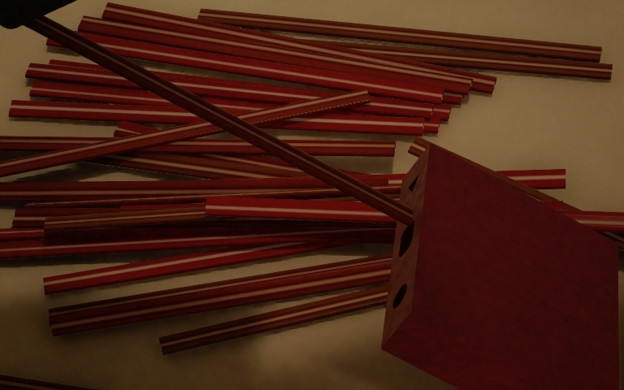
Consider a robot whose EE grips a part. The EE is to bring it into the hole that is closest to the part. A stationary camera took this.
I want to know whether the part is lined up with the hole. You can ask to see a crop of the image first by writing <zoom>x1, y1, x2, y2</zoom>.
<zoom>280, 120, 440, 280</zoom>
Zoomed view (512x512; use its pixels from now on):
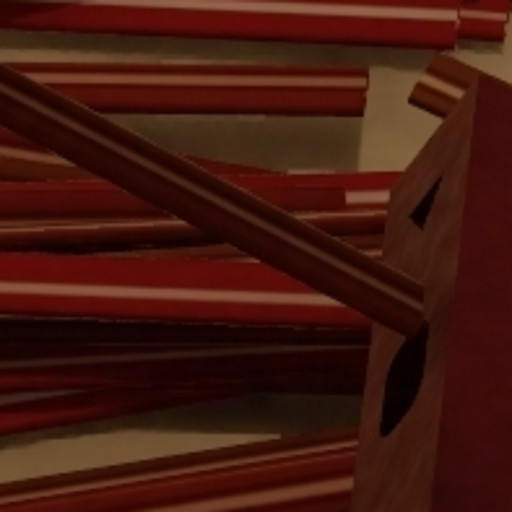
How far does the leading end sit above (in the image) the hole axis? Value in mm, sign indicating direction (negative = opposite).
5
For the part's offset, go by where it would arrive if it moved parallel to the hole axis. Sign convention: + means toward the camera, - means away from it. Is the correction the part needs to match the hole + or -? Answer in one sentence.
The correction is -.
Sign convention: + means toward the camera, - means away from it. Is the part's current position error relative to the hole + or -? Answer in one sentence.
The error is +.
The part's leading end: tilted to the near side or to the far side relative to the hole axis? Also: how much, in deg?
0 degrees
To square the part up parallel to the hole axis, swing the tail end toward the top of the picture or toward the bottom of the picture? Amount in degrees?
0 degrees
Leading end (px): [417, 312]
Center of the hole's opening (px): [404, 378]
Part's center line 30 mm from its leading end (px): [71, 131]
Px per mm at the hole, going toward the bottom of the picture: 13.3
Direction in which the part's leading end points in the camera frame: [0.86, 0.45, 0.23]
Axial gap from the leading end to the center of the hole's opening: 2 mm
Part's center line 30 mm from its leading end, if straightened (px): [71, 130]
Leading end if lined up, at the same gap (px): [382, 366]
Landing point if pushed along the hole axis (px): [439, 323]
